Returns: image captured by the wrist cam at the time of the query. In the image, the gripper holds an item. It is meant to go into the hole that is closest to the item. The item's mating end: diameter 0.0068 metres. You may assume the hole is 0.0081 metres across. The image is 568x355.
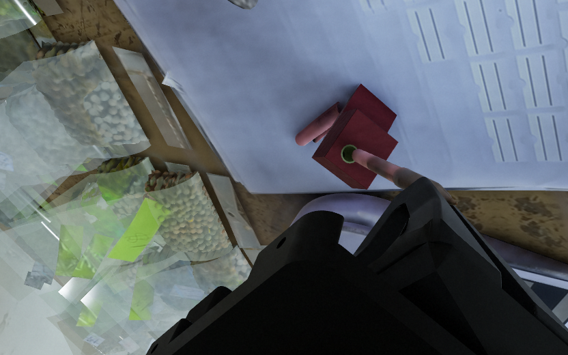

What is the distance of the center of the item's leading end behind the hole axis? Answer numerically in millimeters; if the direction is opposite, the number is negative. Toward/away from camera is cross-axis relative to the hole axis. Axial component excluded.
+3

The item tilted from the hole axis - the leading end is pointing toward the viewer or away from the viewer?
Away

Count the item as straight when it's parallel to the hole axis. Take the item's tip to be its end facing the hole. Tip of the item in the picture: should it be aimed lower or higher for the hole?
lower

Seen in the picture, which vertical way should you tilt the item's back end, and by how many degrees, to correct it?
Up, 8°
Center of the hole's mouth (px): x=349, y=153
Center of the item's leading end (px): x=357, y=155
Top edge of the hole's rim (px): x=349, y=146
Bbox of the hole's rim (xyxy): [342, 146, 357, 161]
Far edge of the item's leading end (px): x=363, y=154
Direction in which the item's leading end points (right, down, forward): [-0.19, -0.20, 0.96]
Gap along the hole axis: 3 mm
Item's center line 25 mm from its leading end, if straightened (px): x=376, y=153
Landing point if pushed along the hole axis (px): x=355, y=155
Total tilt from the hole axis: 11 deg
